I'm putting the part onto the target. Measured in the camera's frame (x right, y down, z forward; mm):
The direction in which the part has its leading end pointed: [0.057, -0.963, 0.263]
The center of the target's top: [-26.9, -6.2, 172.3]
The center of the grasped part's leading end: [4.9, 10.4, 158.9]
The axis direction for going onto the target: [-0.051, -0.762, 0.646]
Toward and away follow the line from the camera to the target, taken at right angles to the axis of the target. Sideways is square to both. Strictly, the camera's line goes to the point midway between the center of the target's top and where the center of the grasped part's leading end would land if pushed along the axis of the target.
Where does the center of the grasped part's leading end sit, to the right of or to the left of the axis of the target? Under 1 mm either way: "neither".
right
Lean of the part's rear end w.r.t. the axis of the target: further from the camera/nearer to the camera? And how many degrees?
25° further
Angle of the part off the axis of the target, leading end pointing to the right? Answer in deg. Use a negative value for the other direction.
5
